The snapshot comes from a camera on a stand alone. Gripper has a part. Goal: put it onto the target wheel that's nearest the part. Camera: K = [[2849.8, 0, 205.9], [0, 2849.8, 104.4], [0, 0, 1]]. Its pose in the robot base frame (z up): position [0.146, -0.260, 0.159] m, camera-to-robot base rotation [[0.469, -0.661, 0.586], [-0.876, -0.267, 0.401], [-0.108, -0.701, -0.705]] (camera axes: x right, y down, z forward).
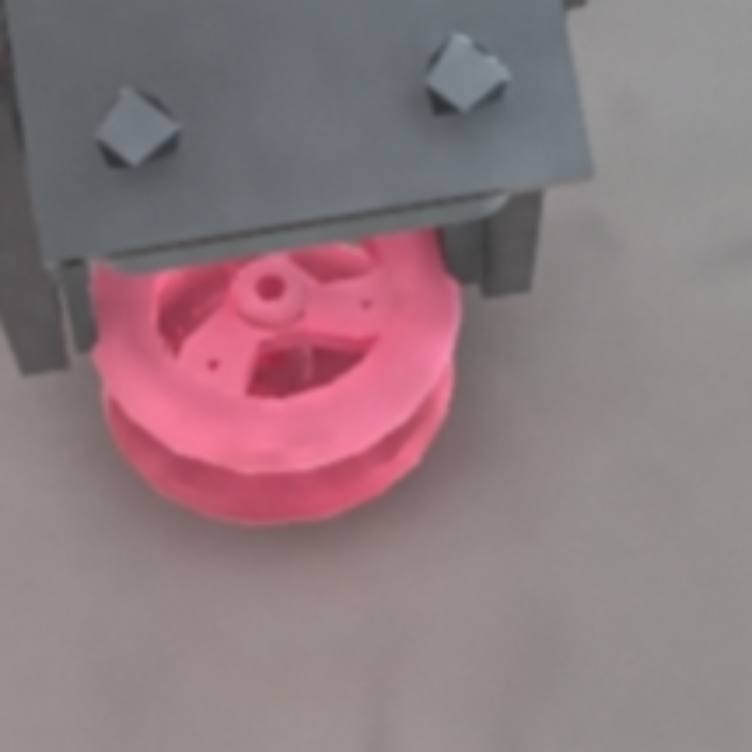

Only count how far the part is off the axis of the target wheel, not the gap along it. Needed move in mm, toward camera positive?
-5.1 mm
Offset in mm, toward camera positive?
5.1 mm
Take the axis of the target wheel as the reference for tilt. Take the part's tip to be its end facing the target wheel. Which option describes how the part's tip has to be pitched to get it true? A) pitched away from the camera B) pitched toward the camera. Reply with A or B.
B
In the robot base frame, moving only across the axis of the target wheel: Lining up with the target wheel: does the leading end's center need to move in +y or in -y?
+y
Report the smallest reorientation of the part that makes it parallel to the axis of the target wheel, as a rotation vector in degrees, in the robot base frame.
[-5, 6, 0]
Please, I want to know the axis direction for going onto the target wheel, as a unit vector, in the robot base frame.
[0.00, 0.00, -1.00]
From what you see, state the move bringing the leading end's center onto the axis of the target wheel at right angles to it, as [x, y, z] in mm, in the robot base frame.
[4.0, 3.2, 0.0]
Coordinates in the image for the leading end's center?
(274, 321)
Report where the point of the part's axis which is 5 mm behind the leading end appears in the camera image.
(270, 288)
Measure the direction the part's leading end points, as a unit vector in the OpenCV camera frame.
[0.08, 0.60, 0.79]
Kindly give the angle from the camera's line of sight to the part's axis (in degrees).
33
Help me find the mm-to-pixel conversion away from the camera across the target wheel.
8.9
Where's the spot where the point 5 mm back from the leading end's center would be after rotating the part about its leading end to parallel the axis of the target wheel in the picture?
(268, 282)
